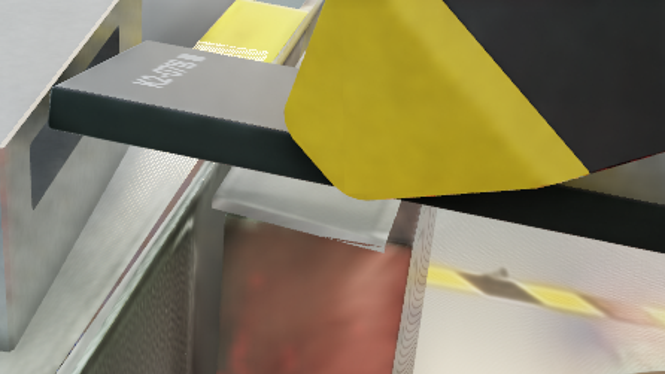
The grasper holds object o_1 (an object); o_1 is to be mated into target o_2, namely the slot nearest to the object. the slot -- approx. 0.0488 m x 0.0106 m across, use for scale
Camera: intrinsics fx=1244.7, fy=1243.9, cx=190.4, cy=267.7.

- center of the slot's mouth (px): x=79, y=109
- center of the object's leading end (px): x=100, y=79
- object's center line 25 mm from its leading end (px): x=256, y=109
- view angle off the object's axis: 72.6 degrees
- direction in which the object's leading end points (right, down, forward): [-0.96, -0.21, 0.20]
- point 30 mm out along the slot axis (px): x=269, y=131
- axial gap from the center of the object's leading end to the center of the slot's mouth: 3 mm
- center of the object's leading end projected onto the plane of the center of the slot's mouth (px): x=80, y=77
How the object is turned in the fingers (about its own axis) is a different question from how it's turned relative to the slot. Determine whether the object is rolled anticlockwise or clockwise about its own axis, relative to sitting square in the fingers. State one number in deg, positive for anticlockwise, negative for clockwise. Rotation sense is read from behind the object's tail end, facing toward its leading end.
0.6
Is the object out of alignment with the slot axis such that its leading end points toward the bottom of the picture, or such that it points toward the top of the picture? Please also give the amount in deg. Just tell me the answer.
4.3 degrees up
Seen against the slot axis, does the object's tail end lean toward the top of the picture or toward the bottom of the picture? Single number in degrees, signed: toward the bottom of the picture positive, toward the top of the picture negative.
4.3
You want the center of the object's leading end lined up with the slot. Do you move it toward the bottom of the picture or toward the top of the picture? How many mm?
5 mm down
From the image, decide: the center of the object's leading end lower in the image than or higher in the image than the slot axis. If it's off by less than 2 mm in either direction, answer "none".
higher
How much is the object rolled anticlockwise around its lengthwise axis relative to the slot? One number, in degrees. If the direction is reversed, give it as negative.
-11.6
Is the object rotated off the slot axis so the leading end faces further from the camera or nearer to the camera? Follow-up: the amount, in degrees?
3.1 degrees further
